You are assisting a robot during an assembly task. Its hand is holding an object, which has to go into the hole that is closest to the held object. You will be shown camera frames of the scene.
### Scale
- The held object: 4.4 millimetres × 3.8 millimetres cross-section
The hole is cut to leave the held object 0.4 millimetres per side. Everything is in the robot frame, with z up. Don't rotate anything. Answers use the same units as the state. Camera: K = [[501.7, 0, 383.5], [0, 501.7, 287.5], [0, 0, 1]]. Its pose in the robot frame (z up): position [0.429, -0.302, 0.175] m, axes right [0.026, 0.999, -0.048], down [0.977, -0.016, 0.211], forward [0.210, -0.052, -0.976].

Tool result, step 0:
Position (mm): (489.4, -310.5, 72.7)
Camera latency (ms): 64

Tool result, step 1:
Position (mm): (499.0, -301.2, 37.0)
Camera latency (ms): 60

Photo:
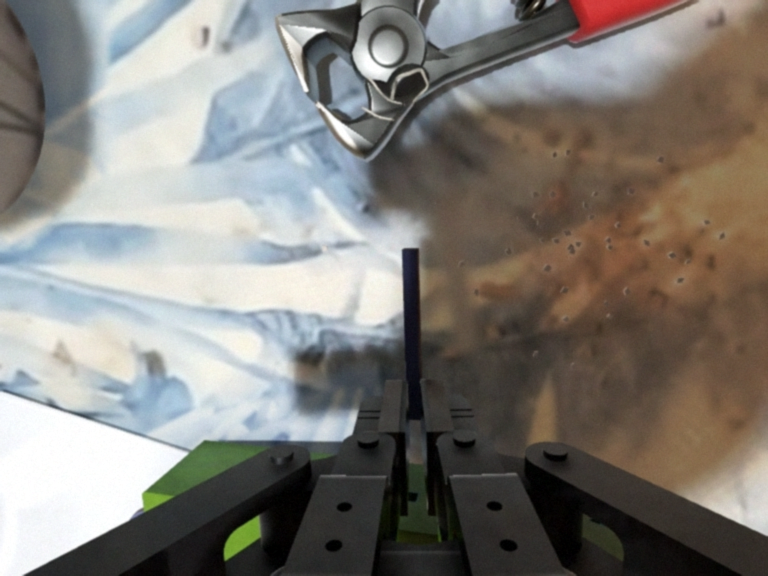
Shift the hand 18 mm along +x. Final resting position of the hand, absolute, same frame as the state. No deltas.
(517.0, -301.2, 37.0)

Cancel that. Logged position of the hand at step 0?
(489.4, -310.5, 72.7)

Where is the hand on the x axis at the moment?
499.0

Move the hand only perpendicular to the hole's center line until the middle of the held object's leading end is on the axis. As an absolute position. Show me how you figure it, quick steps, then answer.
Now at (499.0, -301.2, 37.0)
Move by (0.0, -2.1, 2.6)
x: 499.0 + 0.0 = 499.0
y: -301.2 - 2.1 = -303.3
z: 37.0 + 2.6 = 39.6
Answer: (499.0, -303.3, 39.6)
